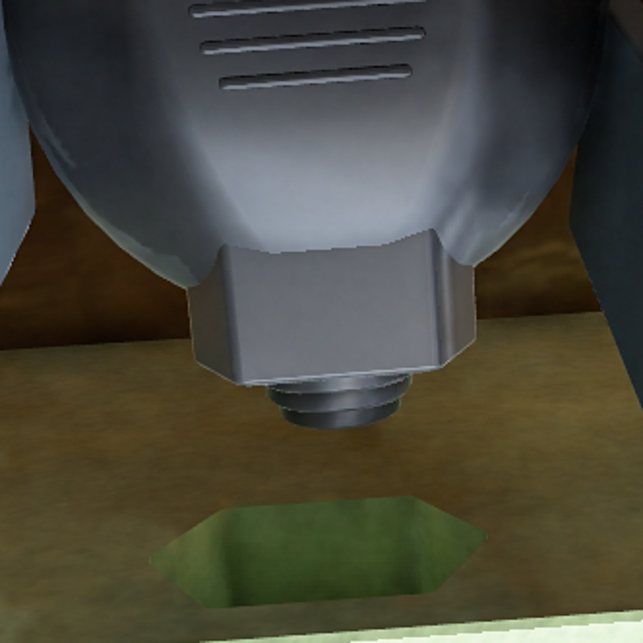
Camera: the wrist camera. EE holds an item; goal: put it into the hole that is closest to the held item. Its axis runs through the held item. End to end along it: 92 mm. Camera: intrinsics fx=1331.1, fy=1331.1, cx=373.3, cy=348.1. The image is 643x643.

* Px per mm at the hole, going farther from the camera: 4.9
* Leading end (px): [340, 411]
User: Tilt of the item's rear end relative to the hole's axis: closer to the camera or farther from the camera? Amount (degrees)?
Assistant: Closer, 1°
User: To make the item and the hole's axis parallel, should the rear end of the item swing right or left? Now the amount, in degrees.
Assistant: Right, 1°
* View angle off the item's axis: 72°
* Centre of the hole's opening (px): [318, 546]
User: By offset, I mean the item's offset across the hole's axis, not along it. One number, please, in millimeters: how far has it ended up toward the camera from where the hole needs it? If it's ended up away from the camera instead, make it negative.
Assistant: -5.5 mm
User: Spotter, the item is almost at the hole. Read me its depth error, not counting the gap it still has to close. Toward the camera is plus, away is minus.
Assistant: -5.5 mm
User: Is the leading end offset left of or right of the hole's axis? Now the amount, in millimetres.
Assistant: Right, 2.4 mm
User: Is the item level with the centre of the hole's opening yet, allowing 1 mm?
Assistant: No
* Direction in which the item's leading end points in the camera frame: [0.07, 0.96, 0.26]
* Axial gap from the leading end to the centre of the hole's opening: 9.2 mm
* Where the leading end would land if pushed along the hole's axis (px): [347, 519]
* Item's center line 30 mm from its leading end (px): [310, 29]
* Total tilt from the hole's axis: 1°
